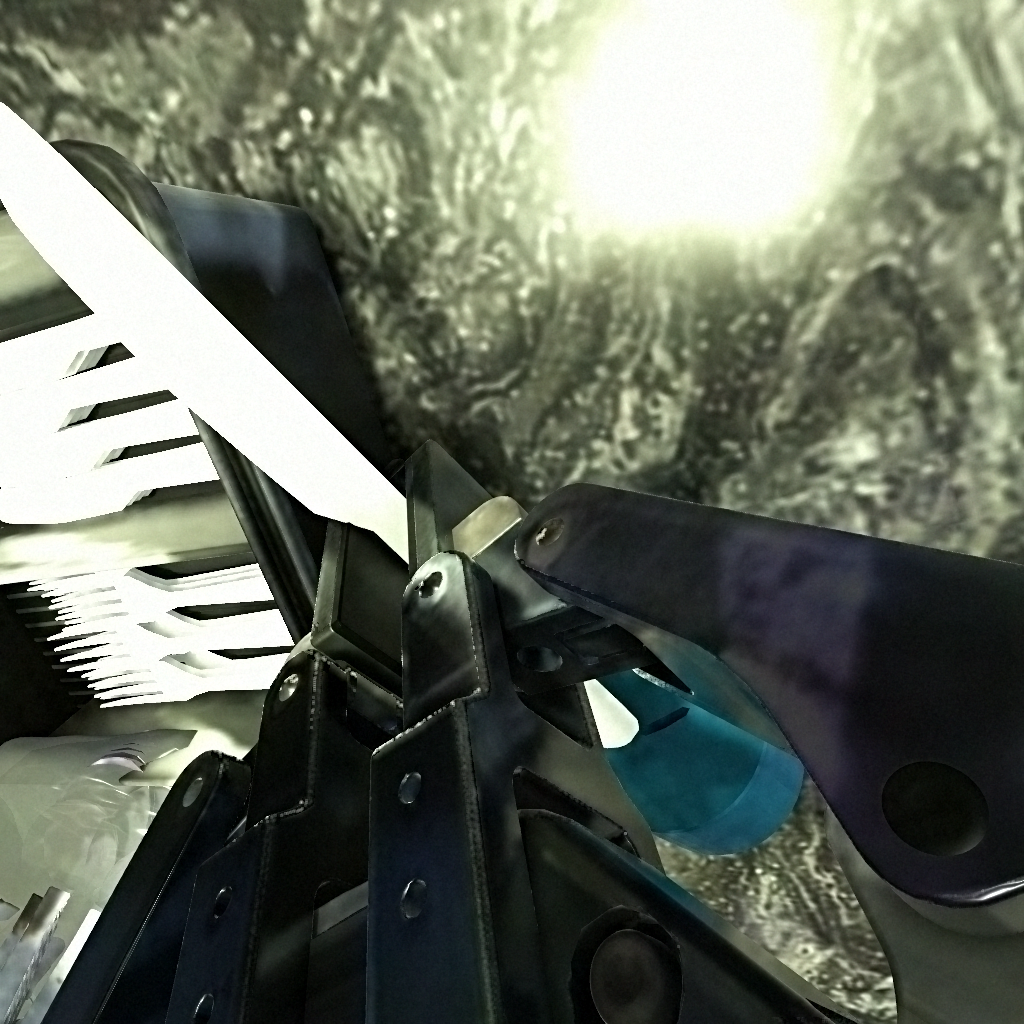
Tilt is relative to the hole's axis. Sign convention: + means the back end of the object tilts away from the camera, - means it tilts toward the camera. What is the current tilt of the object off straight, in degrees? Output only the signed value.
+13
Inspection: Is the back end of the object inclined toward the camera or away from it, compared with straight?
The back end is inclined 13° away from the camera.
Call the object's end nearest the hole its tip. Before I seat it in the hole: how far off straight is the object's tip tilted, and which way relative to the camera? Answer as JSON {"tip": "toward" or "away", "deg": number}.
{"tip": "toward", "deg": 13}
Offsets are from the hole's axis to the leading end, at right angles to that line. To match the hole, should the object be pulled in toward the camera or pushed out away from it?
Pulled in
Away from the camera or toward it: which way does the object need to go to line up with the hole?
toward
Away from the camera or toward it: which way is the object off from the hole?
away
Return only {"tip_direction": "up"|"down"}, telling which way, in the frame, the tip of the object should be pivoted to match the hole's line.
{"tip_direction": "up"}
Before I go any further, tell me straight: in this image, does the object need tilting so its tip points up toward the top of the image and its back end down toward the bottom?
Yes
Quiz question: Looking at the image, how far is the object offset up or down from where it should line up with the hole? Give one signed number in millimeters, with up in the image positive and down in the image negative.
-9 mm
